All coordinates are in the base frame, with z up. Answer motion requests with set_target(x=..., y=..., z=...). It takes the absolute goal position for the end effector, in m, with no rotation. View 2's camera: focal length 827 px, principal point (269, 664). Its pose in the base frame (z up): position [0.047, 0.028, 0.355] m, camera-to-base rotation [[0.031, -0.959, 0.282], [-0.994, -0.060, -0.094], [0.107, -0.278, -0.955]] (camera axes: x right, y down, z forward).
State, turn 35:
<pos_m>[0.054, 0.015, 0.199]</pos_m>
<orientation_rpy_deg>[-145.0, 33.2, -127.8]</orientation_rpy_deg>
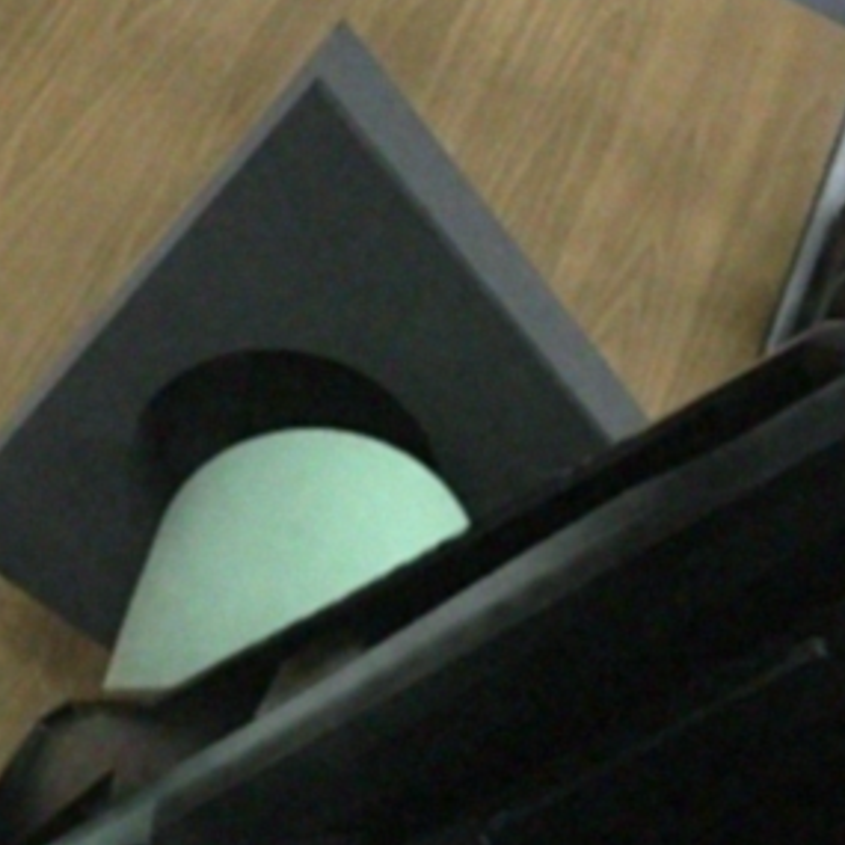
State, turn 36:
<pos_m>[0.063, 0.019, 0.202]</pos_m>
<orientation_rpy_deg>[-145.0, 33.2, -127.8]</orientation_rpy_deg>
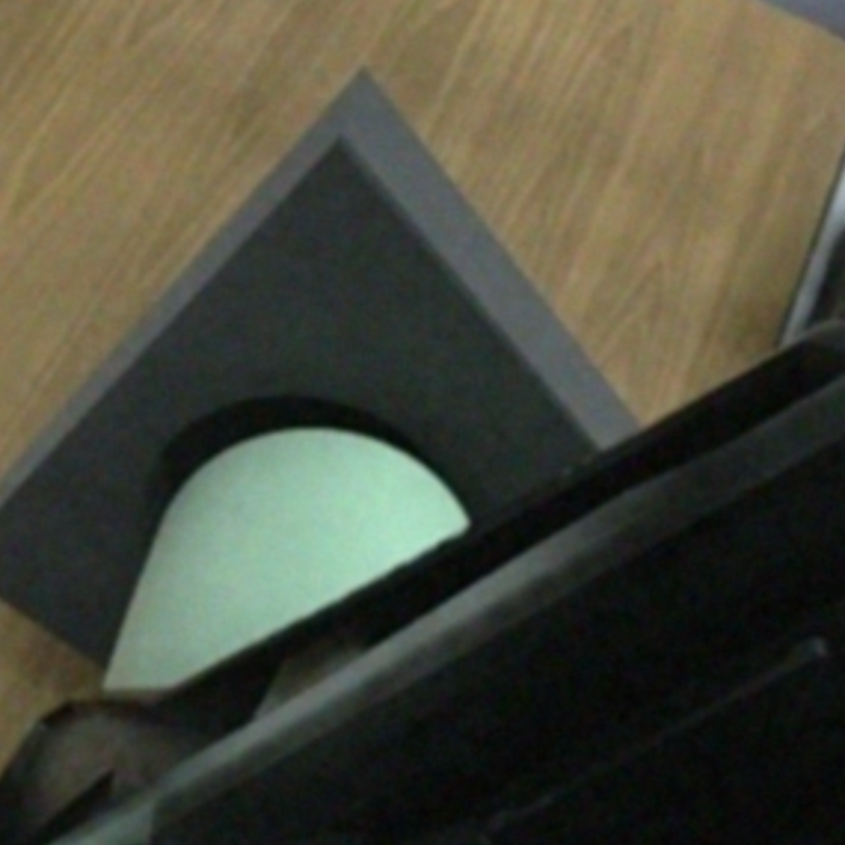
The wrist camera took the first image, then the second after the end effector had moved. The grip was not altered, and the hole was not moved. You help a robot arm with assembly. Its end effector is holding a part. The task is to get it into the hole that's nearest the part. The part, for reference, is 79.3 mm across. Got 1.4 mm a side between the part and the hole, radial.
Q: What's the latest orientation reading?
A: [-145.0, 33.2, -127.8]

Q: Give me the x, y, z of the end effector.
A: [0.063, 0.019, 0.202]

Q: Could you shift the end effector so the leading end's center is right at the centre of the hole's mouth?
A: set_target(x=0.077, y=0.023, z=0.195)

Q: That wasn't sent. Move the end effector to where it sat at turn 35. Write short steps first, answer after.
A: Now at [0.063, 0.019, 0.202]
Move by [-0.009, -0.004, -0.003]
x: 0.063 - 0.009 = 0.054
y: 0.019 - 0.004 = 0.015
z: 0.202 - 0.003 = 0.199
Final answer: set_target(x=0.054, y=0.015, z=0.199)
